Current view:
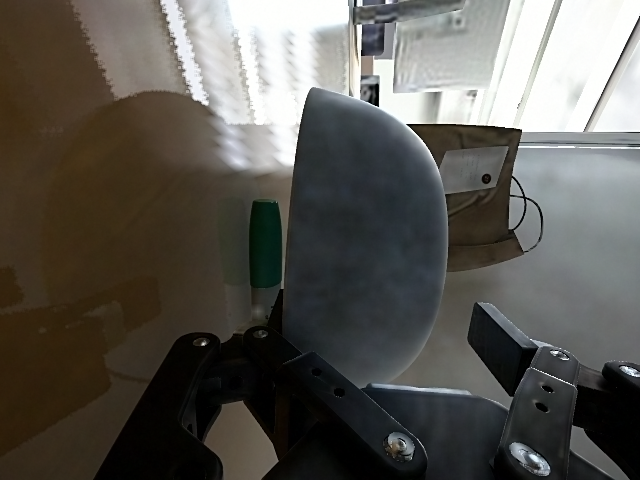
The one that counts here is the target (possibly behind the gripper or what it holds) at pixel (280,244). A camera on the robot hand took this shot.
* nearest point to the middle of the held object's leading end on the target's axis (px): [304, 245]
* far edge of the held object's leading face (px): [311, 246]
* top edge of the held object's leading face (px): [315, 104]
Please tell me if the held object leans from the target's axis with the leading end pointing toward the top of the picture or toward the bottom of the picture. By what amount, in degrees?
0.4 degrees up
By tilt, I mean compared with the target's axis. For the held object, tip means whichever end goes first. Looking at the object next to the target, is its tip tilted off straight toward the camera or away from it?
Its tip is tilted off toward the camera.
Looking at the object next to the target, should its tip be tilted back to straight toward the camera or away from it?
Its tip should be tilted back away from the camera.
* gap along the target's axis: 15.2 mm
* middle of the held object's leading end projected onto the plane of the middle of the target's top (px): [280, 244]
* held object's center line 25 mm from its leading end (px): [344, 249]
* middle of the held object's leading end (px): [304, 246]
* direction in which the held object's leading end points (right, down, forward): [-1.00, -0.08, 0.02]
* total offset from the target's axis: 0.1 mm
